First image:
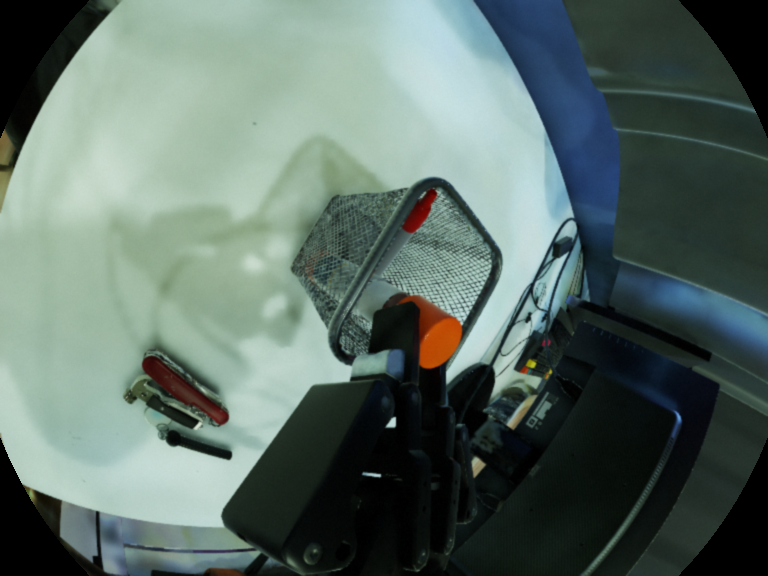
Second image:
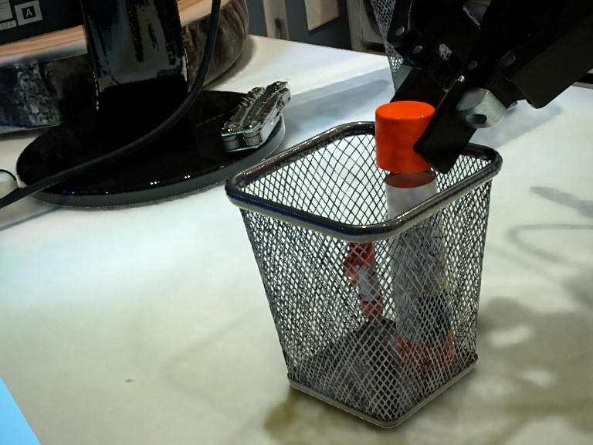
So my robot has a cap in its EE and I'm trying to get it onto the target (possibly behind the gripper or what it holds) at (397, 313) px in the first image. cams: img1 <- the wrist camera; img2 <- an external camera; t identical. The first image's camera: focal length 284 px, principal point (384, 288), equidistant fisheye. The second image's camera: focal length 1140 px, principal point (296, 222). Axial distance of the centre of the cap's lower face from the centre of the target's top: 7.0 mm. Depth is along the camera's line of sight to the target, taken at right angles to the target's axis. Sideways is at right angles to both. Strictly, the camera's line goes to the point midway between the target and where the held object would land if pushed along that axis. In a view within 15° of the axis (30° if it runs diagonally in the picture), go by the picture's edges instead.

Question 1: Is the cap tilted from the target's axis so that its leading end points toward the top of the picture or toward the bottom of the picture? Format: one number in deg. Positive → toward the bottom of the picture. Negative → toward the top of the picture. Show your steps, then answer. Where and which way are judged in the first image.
Leading end at (408, 319)
20 mm back along its center line: (434, 338)
If it were straight, that would be at (436, 336)
The difference has a component of 3.3 px toward the bottom of the picture
At about 2.19 px/mm, that's 3.3 / 2.19 = 1.5 mm
Its tail end leans asin(1.5 / 20) = 4° that way, so its leading end points toward the top of the picture
Answer: -4

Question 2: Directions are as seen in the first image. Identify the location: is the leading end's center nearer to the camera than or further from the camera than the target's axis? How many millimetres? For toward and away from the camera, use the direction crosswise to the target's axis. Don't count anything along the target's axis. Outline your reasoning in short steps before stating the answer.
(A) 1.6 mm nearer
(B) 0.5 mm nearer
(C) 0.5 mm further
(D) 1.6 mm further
The first image: leading end at (408, 319), target at (397, 313)
The second image: leading end at (405, 162), target at (410, 177)
Let g be the gap along the axis, d the offset away from the first image's camera, and s the offset downward in the first image
s ≈ -0.4 mm
In the first image it looks 6.2 mm out along the axis: 0.72 g + 0.69 d = 6.2
In the second image it looks -1.4 mm across the axis (right is positive): -0.72 d + 0.7 s = -1.4
Solving: g = 7.1 mm, d = 1.6 mm
Answer: D

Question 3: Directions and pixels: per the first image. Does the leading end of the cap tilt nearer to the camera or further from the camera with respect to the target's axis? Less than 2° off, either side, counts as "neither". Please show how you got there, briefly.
Leading end at (408, 319)
20 mm back along its center line: (434, 338)
If it were straight, that would be at (436, 336)
The difference has a component of 0.5 px nearer to the camera
At about 1.24 px/mm, that's 0.5 / 1.24 = 0.4 mm
Its tail end leans asin(0.4 / 20) = 1° that way, so its leading end points further from the camera
Answer: neither

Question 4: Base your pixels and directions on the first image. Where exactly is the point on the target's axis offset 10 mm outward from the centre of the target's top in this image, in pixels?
(410, 321)

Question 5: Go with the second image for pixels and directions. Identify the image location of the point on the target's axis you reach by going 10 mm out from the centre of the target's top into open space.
(408, 157)

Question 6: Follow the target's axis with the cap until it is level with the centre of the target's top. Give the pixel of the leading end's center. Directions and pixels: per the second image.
(407, 176)

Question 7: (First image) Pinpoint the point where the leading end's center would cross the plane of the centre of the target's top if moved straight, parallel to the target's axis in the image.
(399, 314)

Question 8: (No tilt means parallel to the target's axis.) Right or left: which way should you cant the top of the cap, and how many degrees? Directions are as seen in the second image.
Left, 4 degrees

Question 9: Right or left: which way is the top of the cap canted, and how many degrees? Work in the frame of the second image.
Right, 4 degrees

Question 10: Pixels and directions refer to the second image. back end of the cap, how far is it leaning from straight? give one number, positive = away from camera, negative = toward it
+2°

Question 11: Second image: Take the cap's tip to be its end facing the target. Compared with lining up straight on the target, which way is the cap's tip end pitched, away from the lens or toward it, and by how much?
Toward the lens, 2°
